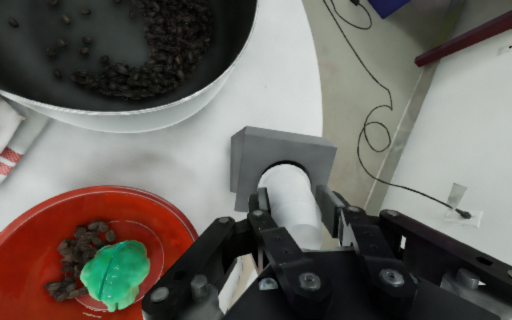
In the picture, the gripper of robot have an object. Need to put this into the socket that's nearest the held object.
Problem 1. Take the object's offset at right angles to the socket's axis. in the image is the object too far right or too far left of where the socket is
too far left
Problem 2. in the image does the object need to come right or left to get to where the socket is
right
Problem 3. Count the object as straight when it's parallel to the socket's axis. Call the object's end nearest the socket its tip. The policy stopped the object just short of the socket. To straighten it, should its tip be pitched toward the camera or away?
Its tip should be pitched away from the camera.
